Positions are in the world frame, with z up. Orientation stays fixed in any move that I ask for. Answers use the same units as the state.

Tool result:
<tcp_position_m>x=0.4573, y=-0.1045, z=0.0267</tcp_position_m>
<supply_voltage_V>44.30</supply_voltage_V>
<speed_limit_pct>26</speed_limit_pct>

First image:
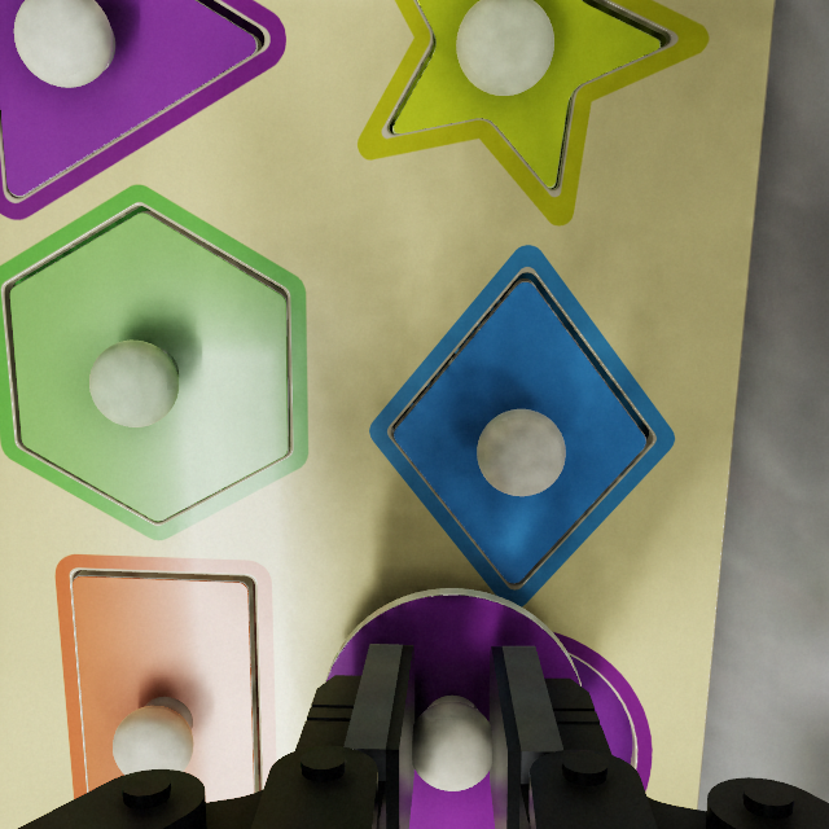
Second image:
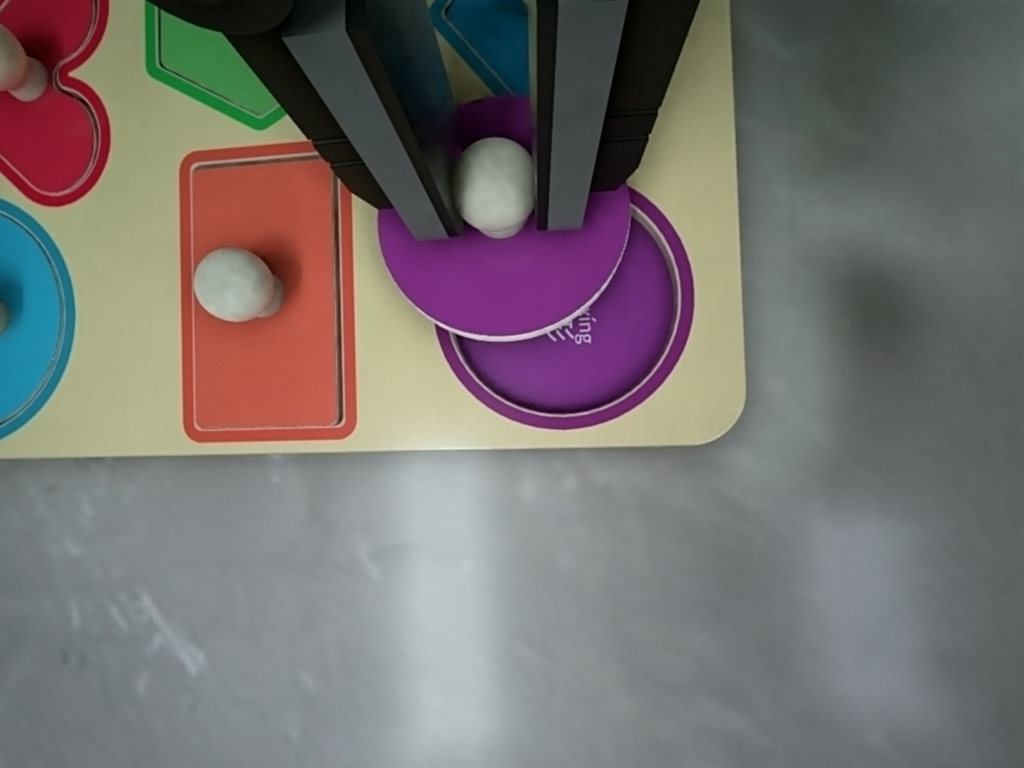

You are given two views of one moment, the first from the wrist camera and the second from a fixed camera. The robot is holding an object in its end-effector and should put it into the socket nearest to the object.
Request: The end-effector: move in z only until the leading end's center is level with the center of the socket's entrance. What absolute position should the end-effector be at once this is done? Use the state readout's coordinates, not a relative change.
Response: x=0.4573, y=-0.1045, z=0.0190
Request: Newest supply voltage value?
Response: 44.30 V
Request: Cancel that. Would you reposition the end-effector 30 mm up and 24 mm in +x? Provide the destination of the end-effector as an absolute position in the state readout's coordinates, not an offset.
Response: x=0.4813, y=-0.1045, z=0.0567
